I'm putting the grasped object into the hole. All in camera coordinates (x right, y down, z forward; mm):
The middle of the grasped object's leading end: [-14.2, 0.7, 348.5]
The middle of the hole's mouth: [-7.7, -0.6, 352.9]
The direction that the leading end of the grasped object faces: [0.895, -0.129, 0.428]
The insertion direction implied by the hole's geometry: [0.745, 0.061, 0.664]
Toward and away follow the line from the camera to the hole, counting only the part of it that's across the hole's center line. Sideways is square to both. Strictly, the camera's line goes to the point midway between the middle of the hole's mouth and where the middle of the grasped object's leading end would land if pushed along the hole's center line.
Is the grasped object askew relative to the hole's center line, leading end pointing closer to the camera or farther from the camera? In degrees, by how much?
16° closer

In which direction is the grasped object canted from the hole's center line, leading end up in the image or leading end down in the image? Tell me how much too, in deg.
12° up

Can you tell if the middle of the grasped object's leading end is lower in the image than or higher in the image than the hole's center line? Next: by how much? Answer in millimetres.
2 mm lower

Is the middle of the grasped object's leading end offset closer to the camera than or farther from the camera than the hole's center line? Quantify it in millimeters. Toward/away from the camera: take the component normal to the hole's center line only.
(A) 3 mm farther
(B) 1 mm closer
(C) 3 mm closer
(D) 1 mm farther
D
